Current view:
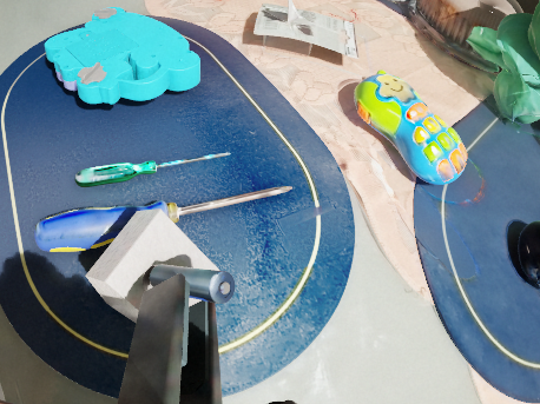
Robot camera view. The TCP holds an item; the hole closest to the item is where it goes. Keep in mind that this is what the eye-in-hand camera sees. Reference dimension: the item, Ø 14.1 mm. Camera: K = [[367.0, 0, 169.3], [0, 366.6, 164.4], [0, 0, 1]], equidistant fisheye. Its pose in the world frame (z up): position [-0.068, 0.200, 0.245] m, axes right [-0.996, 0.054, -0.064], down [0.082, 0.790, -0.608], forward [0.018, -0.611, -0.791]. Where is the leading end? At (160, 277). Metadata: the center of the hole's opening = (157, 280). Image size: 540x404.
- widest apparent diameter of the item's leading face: 26 px
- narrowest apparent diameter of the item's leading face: 23 px

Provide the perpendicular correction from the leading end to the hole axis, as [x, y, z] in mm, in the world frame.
[0.5, 2.0, -0.7]

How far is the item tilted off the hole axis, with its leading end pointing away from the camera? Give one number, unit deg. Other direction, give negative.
0
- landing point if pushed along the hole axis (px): (157, 276)

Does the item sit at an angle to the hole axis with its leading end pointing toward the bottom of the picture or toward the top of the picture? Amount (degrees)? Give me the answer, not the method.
0°
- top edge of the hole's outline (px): (160, 265)
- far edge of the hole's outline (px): (170, 283)
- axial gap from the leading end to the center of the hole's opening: 3 mm

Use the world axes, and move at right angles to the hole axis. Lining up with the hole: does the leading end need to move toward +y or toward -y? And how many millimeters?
2 mm +y
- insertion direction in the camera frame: [-0.55, 0.16, 0.82]
